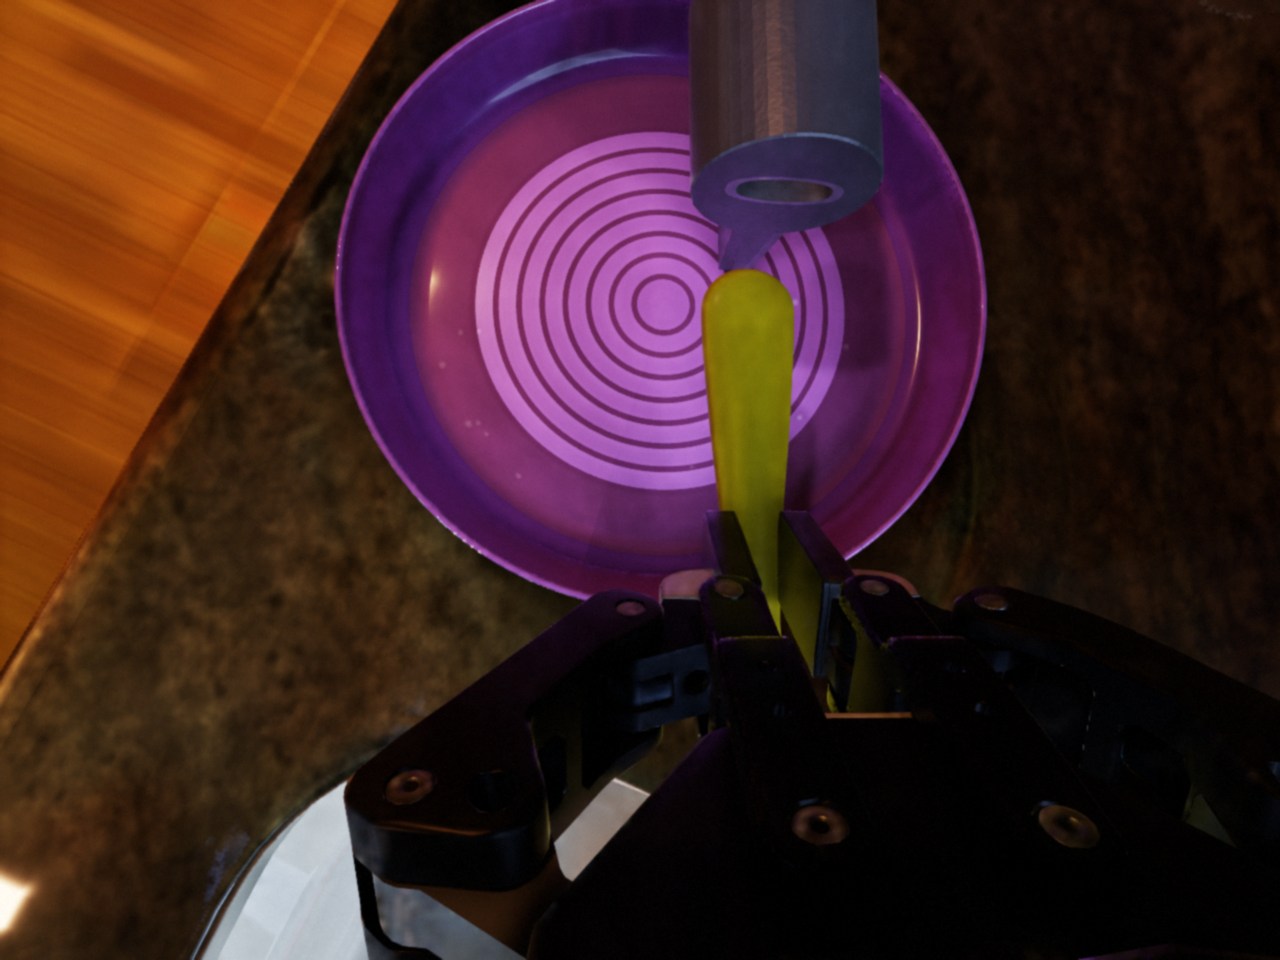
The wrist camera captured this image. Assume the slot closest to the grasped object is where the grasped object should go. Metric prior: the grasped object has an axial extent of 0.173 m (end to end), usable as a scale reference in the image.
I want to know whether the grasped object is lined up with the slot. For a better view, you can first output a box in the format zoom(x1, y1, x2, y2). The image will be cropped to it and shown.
zoom(450, 100, 990, 640)
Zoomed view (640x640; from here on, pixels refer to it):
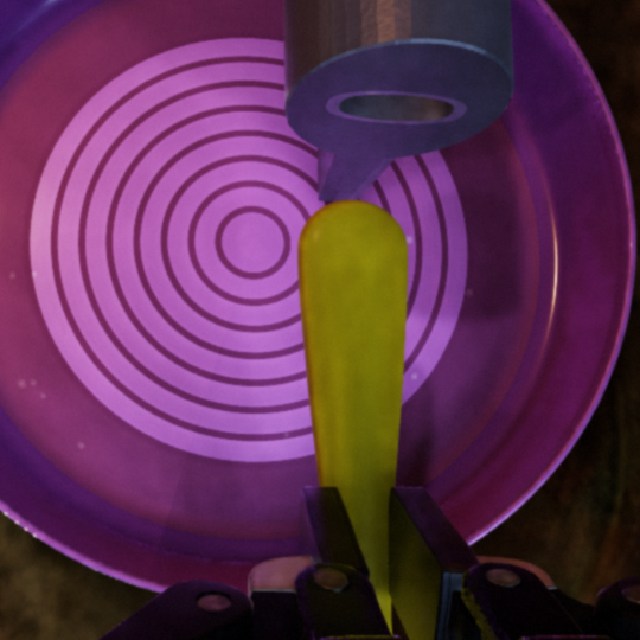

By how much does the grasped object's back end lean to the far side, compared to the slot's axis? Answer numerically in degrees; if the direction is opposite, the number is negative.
6

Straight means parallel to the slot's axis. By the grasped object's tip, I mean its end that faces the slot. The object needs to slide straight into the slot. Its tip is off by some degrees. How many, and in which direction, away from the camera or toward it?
6 degrees, toward the camera.

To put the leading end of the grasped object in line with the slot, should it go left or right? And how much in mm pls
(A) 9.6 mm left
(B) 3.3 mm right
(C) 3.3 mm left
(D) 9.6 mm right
D

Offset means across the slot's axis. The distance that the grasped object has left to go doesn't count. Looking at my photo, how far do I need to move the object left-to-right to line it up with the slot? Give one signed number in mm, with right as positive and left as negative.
+9.6 mm

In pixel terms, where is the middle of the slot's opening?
x=396, y=108

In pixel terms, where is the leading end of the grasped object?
x=351, y=200

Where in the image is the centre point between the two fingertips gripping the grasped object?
x=358, y=534

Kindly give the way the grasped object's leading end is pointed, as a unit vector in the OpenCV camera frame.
[-0.01, -1.00, 0.02]

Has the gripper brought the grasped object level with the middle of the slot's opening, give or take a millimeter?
no

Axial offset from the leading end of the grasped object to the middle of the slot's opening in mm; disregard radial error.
19.5 mm

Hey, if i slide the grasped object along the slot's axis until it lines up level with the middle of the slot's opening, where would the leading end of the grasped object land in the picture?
x=349, y=111

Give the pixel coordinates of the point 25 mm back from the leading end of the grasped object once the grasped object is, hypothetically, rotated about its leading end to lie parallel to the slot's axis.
x=354, y=318
